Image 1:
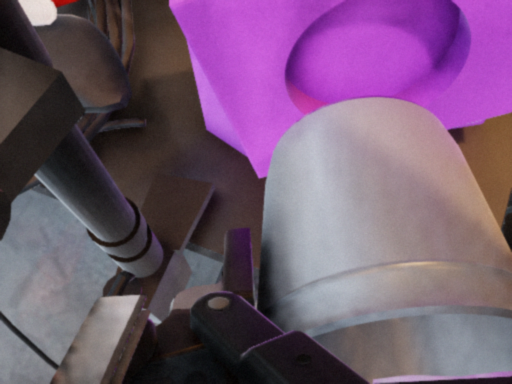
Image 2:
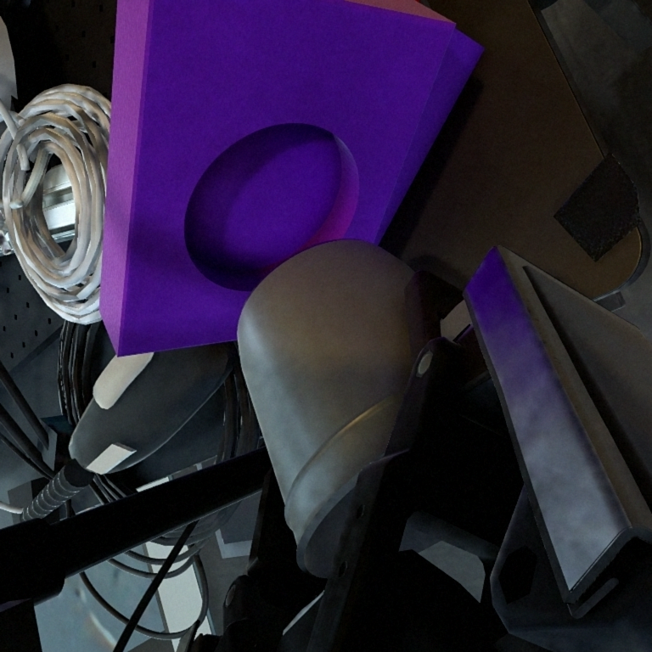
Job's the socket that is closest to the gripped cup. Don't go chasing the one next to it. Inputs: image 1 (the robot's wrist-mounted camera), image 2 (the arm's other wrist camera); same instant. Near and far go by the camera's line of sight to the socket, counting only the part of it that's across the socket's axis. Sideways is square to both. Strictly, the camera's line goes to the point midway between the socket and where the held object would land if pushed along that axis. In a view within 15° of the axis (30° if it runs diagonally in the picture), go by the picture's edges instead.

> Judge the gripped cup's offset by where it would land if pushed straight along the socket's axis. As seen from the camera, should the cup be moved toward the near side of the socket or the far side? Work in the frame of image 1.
near

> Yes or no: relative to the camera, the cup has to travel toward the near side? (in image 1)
Yes

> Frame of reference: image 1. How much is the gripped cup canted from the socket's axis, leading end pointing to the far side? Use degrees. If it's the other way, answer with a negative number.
2

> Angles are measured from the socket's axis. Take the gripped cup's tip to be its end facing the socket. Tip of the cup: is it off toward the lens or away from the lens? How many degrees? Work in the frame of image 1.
Away from the lens, 2°

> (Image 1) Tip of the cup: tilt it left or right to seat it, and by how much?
Left by 3°

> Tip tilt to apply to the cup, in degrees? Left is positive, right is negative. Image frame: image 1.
+3°
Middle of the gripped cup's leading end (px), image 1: (357, 155)
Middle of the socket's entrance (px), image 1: (376, 66)
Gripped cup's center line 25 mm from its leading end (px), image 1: (369, 218)
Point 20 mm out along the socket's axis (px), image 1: (390, 108)
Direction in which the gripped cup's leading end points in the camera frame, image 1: [-0.05, -0.81, 0.58]
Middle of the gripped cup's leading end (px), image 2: (318, 307)
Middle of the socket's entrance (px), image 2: (276, 215)
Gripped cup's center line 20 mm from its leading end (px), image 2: (345, 350)
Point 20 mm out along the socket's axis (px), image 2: (303, 247)
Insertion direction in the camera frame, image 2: [-0.47, -0.64, 0.60]
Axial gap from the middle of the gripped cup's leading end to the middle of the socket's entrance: 33.2 mm
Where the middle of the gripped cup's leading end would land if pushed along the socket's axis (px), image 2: (274, 249)
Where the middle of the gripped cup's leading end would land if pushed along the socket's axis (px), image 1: (338, 83)
